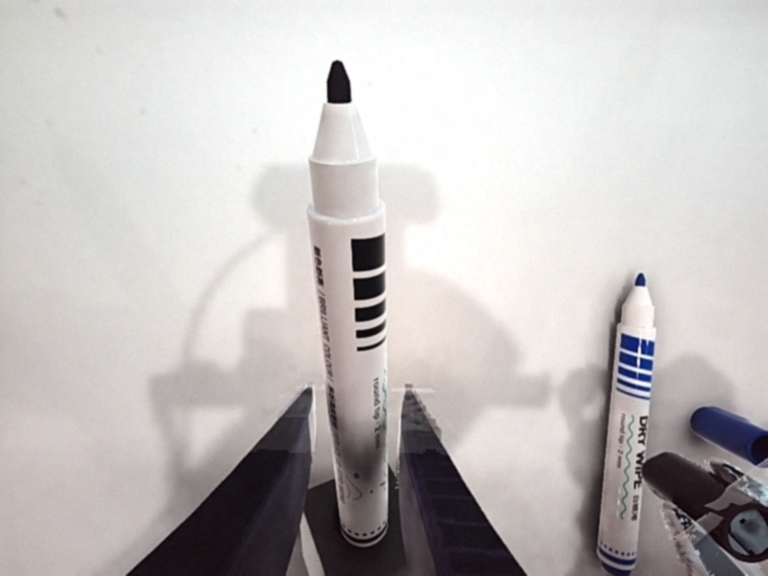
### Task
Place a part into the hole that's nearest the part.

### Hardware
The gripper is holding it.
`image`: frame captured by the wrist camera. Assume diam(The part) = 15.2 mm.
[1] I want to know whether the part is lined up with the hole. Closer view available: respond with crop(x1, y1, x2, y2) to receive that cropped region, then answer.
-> crop(260, 356, 480, 576)
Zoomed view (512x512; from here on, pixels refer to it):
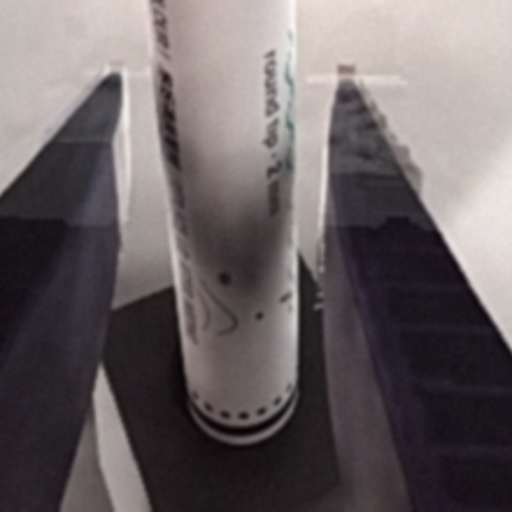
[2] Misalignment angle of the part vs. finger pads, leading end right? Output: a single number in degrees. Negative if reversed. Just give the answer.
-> 1
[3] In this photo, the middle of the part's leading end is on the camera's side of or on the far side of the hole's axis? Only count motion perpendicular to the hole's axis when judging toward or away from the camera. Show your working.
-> Leading end at (243, 405), hole at (225, 372)
Gap along the axis ≈ 1.2 mm
Pushed straight in, it lands at (243, 409)
Its miss has a component of 36.9 px towards the camera
Scale that way ≈ 6.96 px/mm
Offset = 36.9 / 6.96 = 5.3 mm
Answer: camera's side
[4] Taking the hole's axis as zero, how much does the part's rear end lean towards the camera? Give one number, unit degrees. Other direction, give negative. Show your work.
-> Leading end at (243, 405)
50 mm back along its center line: (229, 168)
If it were straight, that would be at (255, 160)
The difference has a component of 8.7 px towards the camera
At about 7.0 px/mm, that's 8.7 / 7.0 = 1.2 mm
Its rear end leans asin(1.2 / 50) = 1° that way, so its leading end points away from the camera
Answer: 1
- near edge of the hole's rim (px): (223, 432)
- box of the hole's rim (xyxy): [168, 318, 283, 432]
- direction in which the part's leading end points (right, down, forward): [0.01, 0.85, 0.53]
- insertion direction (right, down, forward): [-0.05, 0.86, 0.51]
